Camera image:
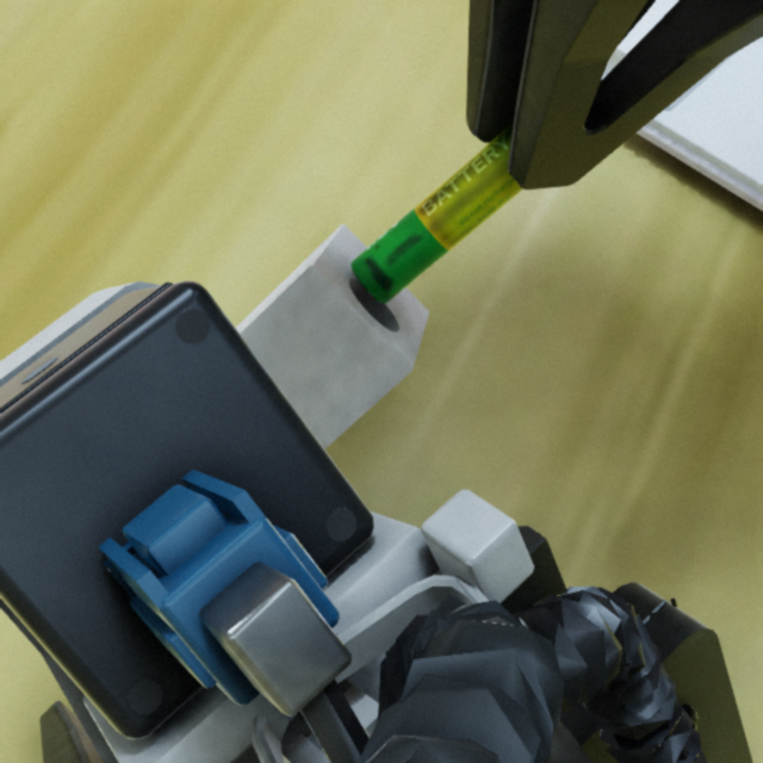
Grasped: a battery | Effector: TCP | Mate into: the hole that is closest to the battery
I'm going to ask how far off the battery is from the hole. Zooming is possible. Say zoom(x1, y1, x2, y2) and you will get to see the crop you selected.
zoom(280, 110, 520, 350)
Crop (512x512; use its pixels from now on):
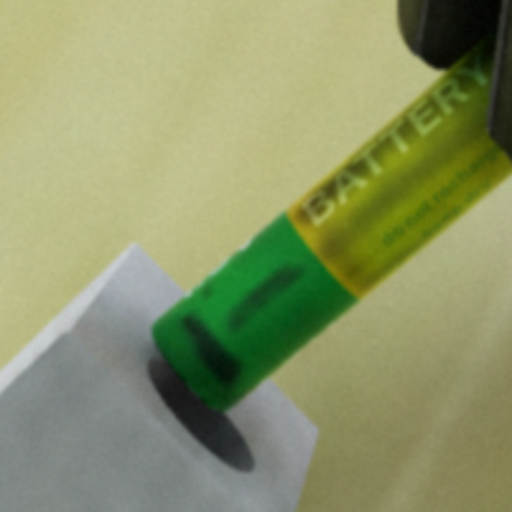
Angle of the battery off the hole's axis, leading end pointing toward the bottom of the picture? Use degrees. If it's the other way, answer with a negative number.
-3
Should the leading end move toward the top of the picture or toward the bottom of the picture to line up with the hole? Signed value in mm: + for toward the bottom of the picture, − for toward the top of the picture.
+3.8
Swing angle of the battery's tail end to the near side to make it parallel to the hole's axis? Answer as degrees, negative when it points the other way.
+3
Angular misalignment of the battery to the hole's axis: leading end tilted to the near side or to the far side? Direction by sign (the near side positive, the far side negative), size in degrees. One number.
+3
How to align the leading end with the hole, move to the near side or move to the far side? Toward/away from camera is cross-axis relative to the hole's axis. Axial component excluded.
Near side
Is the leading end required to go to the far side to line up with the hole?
No
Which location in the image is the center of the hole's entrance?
(201, 415)
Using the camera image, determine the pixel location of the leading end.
(186, 371)
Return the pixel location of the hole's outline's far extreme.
(215, 401)
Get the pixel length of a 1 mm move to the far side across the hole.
3.0
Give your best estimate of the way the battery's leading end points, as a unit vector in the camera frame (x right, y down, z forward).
[-0.75, 0.62, 0.24]
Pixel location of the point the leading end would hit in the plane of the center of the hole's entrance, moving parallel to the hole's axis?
(181, 375)
